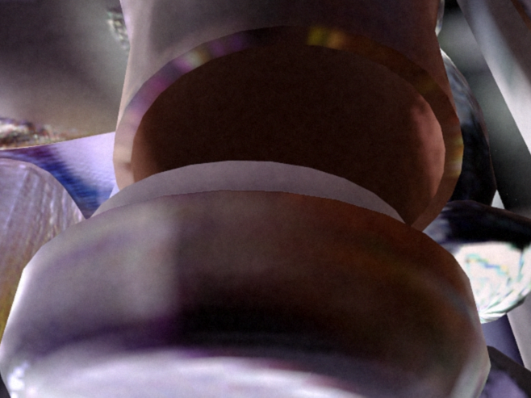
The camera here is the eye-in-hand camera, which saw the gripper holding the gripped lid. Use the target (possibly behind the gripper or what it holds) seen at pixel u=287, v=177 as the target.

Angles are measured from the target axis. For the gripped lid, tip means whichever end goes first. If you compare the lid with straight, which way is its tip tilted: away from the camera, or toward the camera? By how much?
Toward the camera, 5 degrees
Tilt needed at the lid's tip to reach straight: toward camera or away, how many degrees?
Away, 5°
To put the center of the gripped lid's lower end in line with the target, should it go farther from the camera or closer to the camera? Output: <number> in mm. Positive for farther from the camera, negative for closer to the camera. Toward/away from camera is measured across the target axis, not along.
0.2
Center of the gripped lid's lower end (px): (247, 270)
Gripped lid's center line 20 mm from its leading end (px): (245, 367)
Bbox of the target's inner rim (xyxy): [132, 44, 444, 270]
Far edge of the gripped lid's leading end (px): (252, 342)
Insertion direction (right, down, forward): [0.00, -0.69, 0.73]
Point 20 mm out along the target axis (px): (289, 245)
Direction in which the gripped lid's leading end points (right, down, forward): [0.00, -0.75, 0.66]
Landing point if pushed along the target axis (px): (249, 177)
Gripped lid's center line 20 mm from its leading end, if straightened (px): (245, 363)
